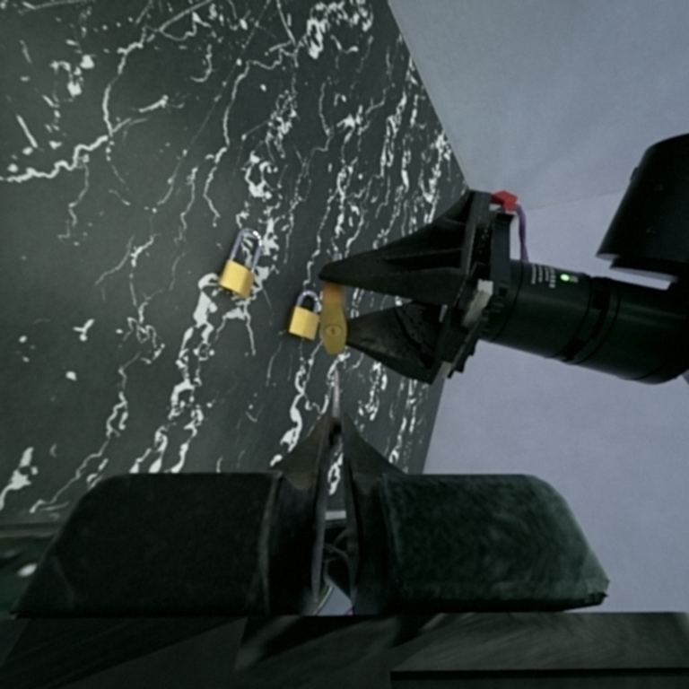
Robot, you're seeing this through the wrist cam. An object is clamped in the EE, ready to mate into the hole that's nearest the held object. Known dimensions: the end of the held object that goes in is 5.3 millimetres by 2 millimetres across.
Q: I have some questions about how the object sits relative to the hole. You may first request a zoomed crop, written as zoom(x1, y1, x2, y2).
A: zoom(250, 310, 440, 500)
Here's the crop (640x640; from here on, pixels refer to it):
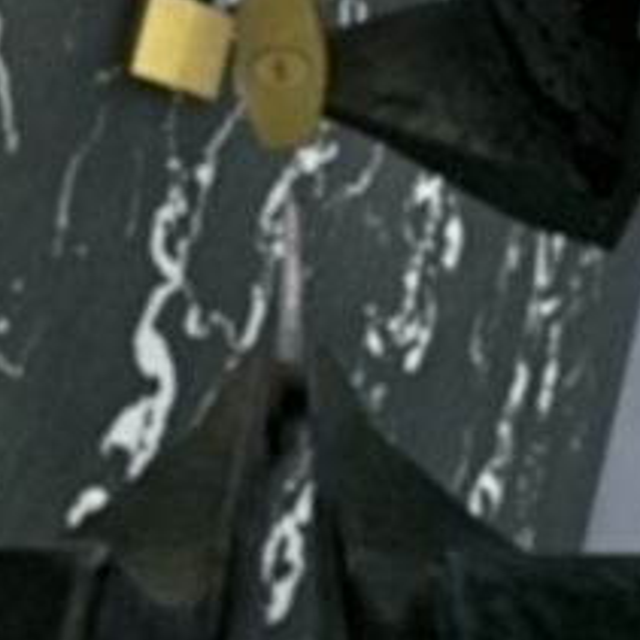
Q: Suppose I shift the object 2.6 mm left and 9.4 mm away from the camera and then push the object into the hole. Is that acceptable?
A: Not yet. Tilt the object's back end 22 degrees towards the camera, pivoting on its leading end. Twist it 12 degrees clockwise, as seen from its back end. Then make that move, and guide it straight in.
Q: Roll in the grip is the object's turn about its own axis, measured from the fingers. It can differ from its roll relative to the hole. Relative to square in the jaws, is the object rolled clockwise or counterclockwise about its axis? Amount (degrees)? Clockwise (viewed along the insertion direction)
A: Unclear from this view: probably between 13 degrees clockwise and 24 degrees counterclockwise. A closer look or another angle would help.
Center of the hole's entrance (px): [280, 71]
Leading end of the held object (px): [292, 191]
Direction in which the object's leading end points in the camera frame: [0.01, -0.96, 0.28]
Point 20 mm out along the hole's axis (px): [277, 160]
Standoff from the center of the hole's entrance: 32.3 mm
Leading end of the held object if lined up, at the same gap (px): [274, 223]
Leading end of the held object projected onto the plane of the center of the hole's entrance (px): [296, 36]
